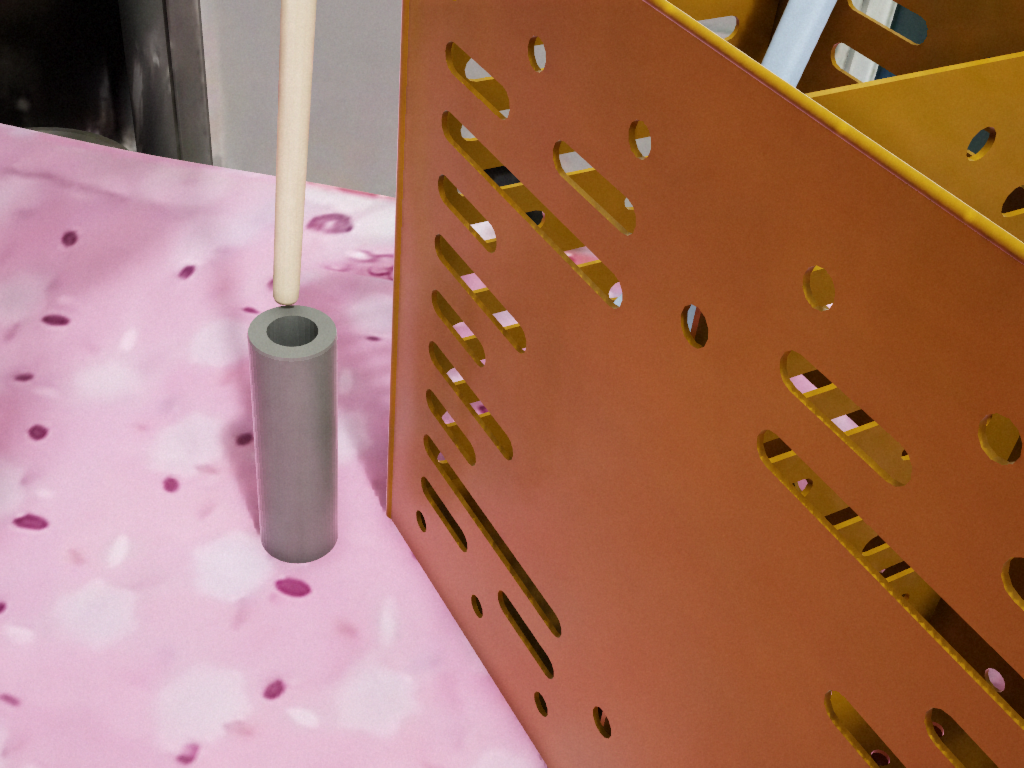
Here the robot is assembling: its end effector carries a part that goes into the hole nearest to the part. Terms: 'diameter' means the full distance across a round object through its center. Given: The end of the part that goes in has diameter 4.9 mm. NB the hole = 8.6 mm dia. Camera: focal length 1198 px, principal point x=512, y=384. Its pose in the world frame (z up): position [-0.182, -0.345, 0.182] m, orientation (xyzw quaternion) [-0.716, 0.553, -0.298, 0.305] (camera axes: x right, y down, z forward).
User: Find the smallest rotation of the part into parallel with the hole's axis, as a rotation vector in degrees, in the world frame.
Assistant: [-1, -7, 0]

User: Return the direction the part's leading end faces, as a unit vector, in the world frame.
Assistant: [-0.12, 0.03, -0.99]

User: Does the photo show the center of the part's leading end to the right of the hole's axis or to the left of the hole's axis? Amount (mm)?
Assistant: Left, 1.0 mm

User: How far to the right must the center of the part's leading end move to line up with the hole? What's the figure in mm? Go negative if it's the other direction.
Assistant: 1.0

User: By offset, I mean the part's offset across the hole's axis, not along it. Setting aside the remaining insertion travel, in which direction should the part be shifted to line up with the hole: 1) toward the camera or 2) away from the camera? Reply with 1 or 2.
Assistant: 1

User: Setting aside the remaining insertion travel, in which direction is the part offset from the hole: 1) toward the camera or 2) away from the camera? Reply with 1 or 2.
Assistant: 2

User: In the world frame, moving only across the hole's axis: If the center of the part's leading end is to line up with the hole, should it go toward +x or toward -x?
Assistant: -x

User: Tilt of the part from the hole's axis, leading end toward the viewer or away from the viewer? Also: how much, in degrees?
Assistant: Toward, 6°

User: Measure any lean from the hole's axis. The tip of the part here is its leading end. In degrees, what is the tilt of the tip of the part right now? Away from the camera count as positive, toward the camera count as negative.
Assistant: -6°

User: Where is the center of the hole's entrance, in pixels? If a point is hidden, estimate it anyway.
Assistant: x=292, y=330

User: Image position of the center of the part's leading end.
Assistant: x=285, y=301

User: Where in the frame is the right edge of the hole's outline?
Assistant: x=318, y=330

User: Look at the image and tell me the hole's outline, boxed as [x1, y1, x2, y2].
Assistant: [266, 315, 318, 346]

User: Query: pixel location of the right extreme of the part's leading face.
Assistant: x=298, y=301

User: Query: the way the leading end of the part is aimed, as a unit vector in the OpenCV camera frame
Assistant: [-0.14, 0.83, 0.54]

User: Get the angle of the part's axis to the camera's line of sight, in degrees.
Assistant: 60°

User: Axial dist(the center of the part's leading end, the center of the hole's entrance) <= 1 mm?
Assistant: Yes

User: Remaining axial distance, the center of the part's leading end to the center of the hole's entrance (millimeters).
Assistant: 0.5 mm

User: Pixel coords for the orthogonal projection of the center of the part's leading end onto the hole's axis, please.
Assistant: x=292, y=328

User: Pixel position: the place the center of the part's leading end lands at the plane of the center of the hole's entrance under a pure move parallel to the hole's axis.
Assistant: x=285, y=303
